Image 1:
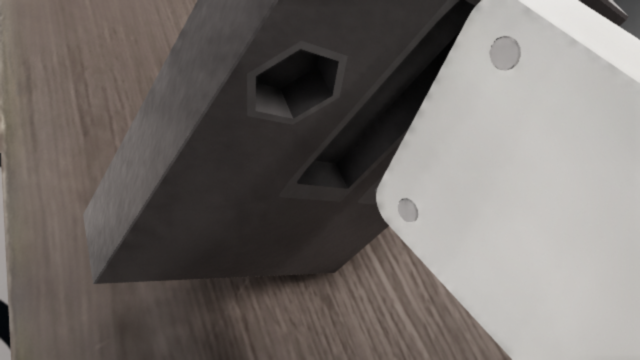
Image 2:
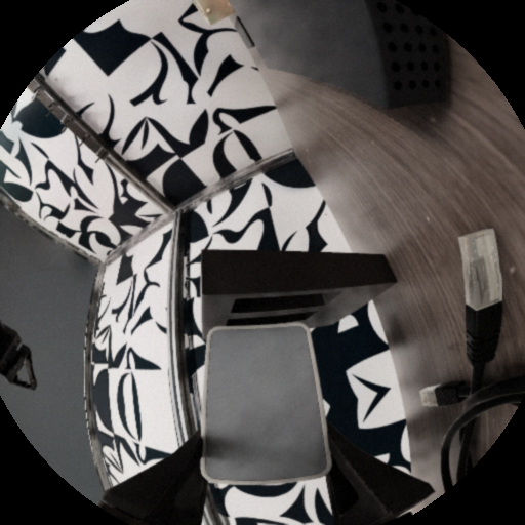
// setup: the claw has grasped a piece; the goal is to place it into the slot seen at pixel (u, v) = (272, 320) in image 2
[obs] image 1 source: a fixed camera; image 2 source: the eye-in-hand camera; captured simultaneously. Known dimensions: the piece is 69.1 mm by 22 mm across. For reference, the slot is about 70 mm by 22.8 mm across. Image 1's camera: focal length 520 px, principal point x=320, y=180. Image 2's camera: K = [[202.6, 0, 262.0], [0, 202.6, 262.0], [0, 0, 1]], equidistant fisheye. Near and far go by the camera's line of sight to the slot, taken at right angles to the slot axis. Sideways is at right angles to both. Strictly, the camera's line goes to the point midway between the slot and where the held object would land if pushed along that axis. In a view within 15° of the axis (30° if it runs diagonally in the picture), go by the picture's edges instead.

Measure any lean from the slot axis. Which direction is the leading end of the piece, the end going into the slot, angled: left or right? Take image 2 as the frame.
right
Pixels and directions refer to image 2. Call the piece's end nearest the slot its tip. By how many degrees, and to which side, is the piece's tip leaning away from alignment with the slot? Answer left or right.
5.7 degrees, right
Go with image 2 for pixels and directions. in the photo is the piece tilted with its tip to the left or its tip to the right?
right
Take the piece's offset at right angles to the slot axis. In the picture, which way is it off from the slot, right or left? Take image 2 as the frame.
left
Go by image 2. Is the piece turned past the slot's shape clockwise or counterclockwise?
counterclockwise
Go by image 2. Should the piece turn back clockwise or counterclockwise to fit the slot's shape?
clockwise
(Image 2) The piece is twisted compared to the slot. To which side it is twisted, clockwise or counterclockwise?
Counterclockwise
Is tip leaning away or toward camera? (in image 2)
away
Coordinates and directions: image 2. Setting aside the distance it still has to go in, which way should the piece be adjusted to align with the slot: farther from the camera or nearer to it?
Farther
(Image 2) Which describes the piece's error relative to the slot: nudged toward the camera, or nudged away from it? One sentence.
It's nudged toward the camera.
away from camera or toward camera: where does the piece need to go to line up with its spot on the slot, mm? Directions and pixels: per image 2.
away from camera, 5.9 mm
